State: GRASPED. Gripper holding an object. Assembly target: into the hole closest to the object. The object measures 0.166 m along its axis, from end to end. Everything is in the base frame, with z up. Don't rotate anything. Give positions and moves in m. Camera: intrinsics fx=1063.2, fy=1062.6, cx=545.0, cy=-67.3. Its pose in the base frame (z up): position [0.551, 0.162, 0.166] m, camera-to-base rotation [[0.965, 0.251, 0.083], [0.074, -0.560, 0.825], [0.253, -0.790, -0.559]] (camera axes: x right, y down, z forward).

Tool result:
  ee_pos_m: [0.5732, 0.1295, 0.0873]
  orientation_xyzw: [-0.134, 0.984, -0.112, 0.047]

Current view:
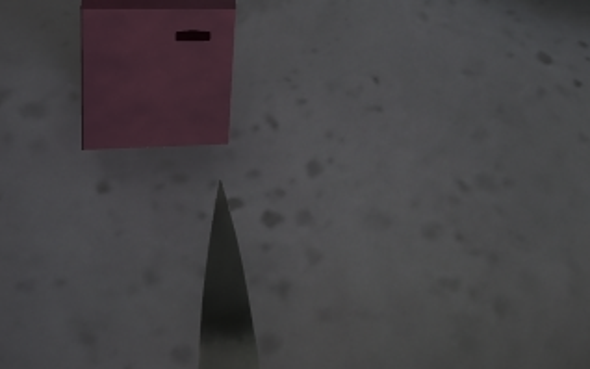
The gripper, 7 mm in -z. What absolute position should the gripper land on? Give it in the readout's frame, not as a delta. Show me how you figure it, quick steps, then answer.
Now at [0.5732, 0.1295, 0.0873]
Move by [0.0000, 0.0000, -0.0070]
x: 0.5732 + 0.0000 = 0.5732
y: 0.1295 + 0.0000 = 0.1295
z: 0.0873 - 0.0070 = 0.0803
Answer: [0.5732, 0.1295, 0.0803]

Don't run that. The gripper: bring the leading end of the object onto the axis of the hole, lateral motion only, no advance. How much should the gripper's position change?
[-0.0033, -0.0004, 0.0030]
